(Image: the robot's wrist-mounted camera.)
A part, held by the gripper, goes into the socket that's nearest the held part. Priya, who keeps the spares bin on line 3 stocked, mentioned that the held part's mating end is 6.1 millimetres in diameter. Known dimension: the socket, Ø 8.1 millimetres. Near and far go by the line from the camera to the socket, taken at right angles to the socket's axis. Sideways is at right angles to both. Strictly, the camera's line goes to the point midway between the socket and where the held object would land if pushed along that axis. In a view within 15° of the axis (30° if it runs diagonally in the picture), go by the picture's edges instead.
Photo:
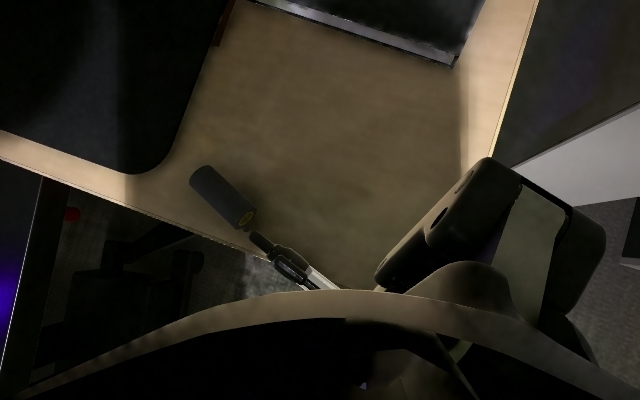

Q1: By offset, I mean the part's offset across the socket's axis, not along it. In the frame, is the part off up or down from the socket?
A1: down
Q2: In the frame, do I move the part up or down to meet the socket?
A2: up
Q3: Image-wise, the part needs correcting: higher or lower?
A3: Higher
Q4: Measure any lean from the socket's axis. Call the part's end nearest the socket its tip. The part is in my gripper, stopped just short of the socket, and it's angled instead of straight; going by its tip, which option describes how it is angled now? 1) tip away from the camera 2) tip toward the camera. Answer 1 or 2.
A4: 2
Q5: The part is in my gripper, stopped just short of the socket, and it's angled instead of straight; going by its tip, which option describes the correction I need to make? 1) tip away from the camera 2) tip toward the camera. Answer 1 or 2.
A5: 1
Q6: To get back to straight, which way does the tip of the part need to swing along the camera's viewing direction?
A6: Away from the camera
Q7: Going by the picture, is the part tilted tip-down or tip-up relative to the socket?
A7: tip-down
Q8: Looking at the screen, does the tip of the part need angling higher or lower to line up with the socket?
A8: Higher
